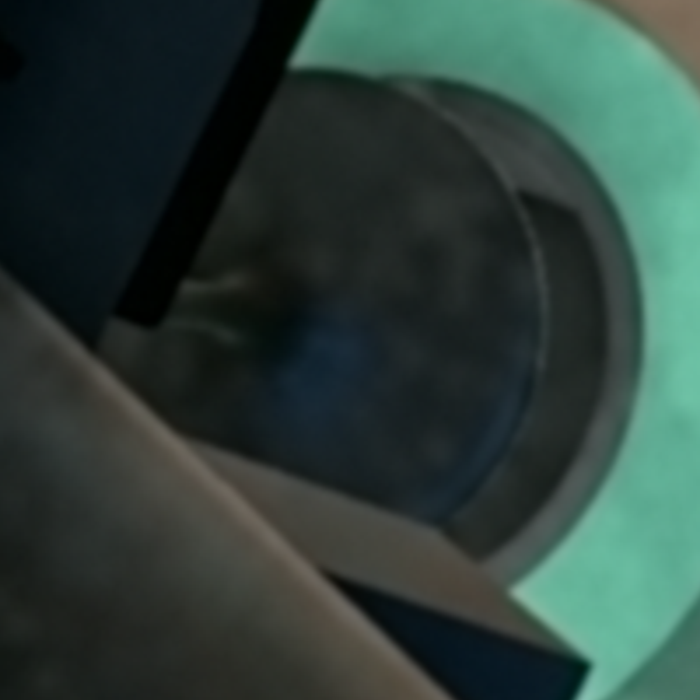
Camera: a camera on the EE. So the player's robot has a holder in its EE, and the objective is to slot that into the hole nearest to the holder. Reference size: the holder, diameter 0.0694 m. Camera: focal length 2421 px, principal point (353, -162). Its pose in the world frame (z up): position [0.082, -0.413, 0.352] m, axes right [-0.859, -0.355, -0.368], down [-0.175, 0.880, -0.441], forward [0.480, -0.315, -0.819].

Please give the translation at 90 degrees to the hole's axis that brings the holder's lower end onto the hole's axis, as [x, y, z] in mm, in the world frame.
[-4.2, -0.5, 0.0]
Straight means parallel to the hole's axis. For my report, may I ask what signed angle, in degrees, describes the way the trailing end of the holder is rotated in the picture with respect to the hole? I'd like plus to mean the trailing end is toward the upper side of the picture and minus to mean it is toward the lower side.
-15°
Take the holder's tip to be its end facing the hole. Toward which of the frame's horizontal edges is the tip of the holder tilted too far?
Toward the top edge
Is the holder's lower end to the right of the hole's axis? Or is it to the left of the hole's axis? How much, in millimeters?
Left, 4.1 mm
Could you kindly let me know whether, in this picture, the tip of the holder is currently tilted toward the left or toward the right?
The tip is tilted toward the left.
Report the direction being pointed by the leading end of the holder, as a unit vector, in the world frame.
[0.18, -0.21, -0.96]
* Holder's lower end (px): (304, 315)
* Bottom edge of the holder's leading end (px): (321, 571)
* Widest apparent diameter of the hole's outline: 511 px
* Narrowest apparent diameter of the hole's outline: 452 px
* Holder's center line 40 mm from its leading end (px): (211, 306)
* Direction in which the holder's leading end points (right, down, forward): [0.27, 0.21, 0.94]
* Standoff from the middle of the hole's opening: 12.9 mm
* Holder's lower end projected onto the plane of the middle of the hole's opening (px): (338, 340)
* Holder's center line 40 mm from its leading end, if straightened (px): (183, 226)
